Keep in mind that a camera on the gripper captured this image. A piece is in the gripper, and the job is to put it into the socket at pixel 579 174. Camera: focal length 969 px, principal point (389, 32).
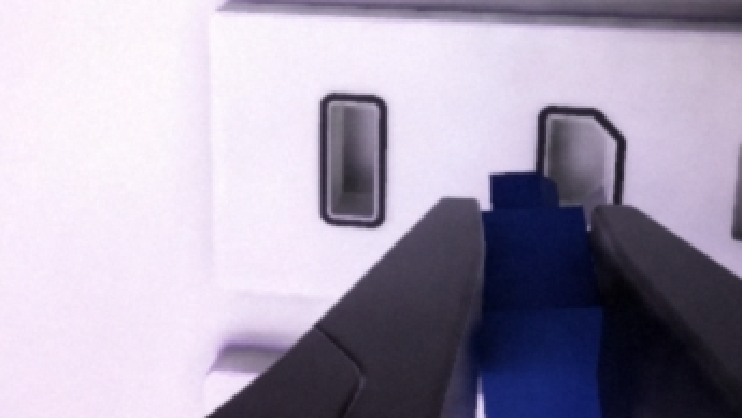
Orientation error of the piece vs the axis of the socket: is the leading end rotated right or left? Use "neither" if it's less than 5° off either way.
neither
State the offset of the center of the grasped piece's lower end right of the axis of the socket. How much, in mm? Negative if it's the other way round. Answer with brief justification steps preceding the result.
Leading end at (526, 227), socket at (579, 174)
Gap along the axis ≈ 38.1 mm
Pushed straight in, it lands at (526, 134)
Its miss has a component of 49.5 px left
Scale that way ≈ 6.25 px/mm
Offset = 49.5 / 6.25 = 7.9 mm
Final answer: -7.9
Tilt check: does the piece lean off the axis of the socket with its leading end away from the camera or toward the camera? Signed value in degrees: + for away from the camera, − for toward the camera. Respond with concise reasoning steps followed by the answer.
If it were straight, the piece would be seen about 23° from end-on
It's seen about 38° from end-on
Its tail end leans 38 - 23 = 15° away from the camera, so its leading end points toward the camera
Final answer: -15
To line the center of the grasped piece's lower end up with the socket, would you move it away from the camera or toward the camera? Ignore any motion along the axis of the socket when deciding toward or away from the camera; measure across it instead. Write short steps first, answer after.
Leading end at (526, 227), socket at (579, 174)
Gap along the axis ≈ 38.1 mm
Pushed straight in, it lands at (526, 134)
Its miss has a component of 42.8 px toward the camera
Scale that way ≈ 5.92 px/mm
Offset = 42.8 / 5.92 = 7.2 mm
Final answer: away
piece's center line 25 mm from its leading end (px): (542, 382)
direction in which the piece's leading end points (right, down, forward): [0.06, -0.44, 0.89]
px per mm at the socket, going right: 6.3
